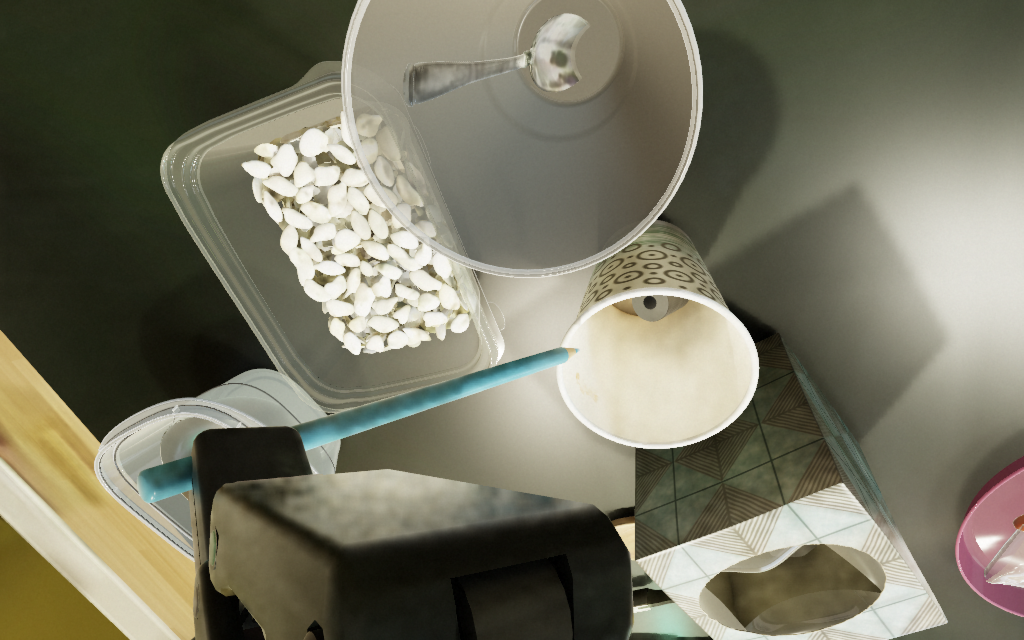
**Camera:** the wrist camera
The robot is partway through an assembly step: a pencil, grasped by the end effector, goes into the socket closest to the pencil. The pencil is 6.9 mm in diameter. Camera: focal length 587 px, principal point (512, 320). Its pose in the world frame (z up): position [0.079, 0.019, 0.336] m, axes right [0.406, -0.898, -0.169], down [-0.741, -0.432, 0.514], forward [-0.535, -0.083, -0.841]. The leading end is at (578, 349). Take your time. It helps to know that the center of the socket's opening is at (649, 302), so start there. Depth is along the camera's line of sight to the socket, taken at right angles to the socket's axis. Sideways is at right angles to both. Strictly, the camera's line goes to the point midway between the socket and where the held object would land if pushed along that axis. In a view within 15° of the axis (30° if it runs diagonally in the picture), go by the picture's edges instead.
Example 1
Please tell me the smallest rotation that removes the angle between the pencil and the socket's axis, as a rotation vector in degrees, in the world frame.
[3, -5, 3]
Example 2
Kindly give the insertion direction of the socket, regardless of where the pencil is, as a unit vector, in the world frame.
[0.00, -0.50, -0.86]
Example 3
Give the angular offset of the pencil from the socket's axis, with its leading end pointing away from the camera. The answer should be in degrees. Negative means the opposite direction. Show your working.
Leading end at (578, 349)
50 mm back along its center line: (510, 371)
If it were straight, that would be at (510, 385)
The difference has a component of 6.2 px nearer to the camera
At about 2.0 px/mm, that's 6.2 / 2.0 = 3.1 mm
Its back end leans asin(3.1 / 50) = 4° that way, so its leading end points further from the camera
=> +4
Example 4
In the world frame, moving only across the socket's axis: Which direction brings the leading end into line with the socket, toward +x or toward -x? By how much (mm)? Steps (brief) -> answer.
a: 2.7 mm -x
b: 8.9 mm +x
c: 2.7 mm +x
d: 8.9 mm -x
Move toward the bottom of the picture ≈ -4.9 mm, along [-0.43, -0.78, 0.45]
Move further from the camera ≈ -0.7 mm, along [-0.90, 0.37, -0.22]
x: -4.9 × -0.43 + -0.7 × -0.9 = 2.7 mm
=> c
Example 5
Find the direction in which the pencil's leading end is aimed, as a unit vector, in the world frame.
[-0.10, -0.55, -0.83]
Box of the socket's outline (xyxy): [643, 295, 656, 309]
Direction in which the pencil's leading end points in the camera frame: [0.59, -0.12, 0.80]
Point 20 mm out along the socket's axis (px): (633, 310)
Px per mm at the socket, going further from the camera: 1.7
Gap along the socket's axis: 78.4 mm
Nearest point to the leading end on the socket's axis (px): (574, 339)
